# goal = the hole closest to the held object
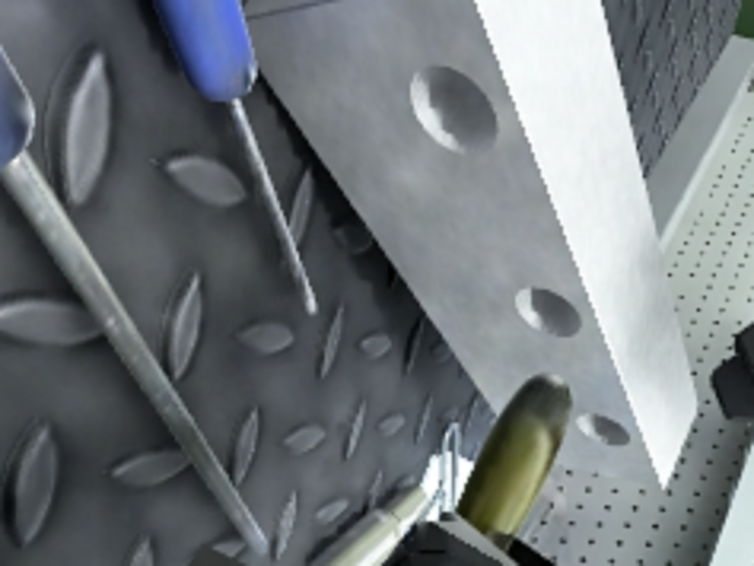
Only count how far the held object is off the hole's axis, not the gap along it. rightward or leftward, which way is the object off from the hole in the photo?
rightward
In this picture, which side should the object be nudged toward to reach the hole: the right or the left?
It should be nudged toward the left.
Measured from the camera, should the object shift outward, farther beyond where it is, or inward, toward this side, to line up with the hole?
Inward
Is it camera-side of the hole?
No.
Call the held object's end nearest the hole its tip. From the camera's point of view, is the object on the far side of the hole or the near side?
The far side
